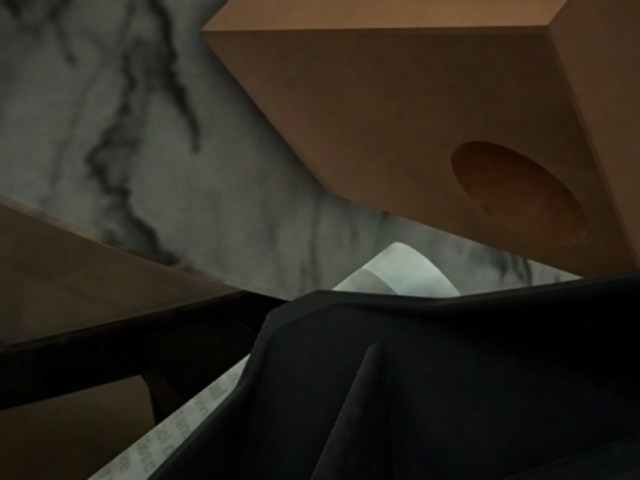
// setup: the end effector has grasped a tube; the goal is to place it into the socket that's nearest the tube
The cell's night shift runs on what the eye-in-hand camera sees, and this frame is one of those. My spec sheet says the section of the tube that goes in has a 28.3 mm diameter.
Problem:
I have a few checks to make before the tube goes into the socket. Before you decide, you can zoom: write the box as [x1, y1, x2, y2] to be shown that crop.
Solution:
[270, 110, 640, 480]
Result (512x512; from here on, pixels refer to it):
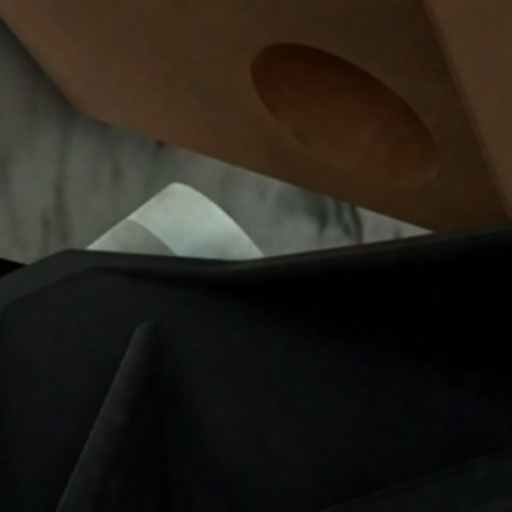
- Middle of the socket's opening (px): (339, 117)
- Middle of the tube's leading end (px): (228, 259)
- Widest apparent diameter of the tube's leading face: 193 px
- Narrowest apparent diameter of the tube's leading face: 54 px
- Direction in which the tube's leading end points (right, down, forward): [0.79, -0.59, 0.20]
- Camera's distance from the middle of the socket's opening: 13.2 cm
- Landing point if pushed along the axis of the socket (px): (324, 132)
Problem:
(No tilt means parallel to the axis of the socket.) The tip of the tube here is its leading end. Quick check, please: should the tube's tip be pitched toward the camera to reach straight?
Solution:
Yes
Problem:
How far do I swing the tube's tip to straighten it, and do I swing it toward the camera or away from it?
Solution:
2°, toward the camera
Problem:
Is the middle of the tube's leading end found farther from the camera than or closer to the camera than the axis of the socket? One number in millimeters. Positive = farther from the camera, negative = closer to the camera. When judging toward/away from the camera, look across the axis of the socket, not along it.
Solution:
+7
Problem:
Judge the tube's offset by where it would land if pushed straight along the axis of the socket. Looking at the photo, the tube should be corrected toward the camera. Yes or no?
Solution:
Yes
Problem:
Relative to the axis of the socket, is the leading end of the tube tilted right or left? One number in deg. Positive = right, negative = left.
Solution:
+13
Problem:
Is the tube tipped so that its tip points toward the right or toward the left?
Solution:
Its tip points toward the right.
